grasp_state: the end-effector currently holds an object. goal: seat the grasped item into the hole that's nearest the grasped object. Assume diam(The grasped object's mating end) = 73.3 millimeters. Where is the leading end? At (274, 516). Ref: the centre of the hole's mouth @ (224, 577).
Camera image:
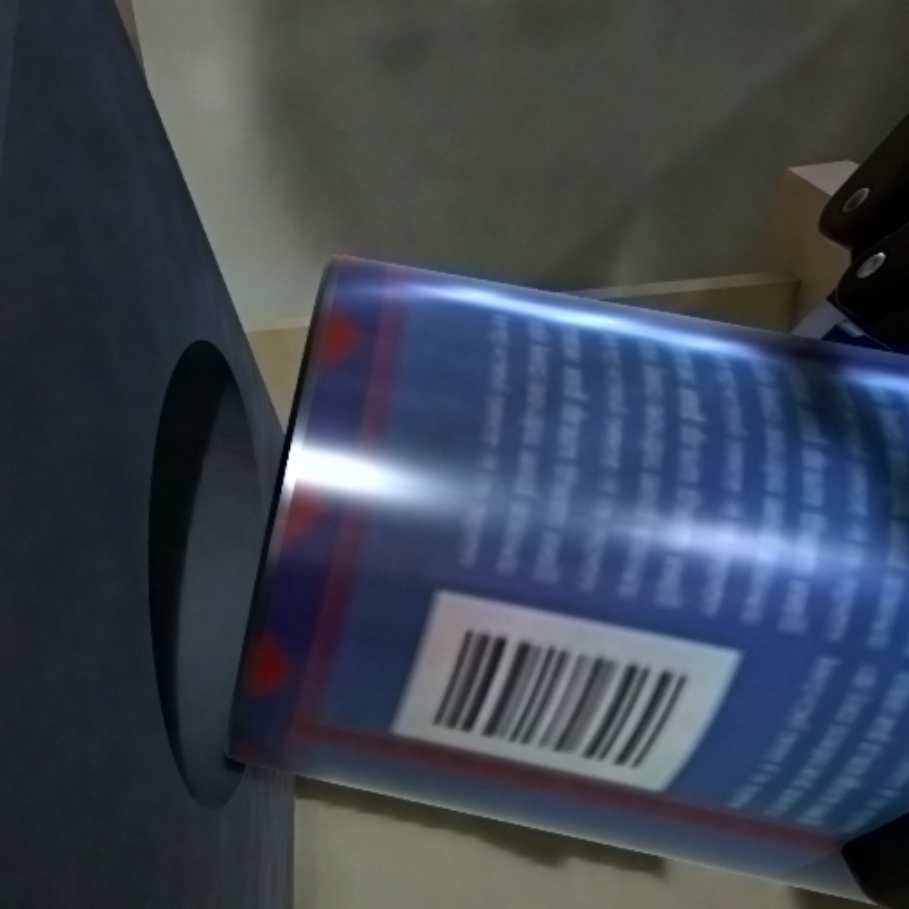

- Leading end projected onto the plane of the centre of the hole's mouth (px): (207, 519)
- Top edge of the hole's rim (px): (217, 347)
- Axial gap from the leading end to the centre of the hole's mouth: 1.06 cm
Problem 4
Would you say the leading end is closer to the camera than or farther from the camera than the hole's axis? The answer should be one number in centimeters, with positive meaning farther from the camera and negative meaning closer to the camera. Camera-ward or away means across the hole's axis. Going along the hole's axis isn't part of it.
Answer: -1.00
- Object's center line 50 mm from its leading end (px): (608, 584)
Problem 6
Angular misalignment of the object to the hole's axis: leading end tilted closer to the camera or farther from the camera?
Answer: Closer
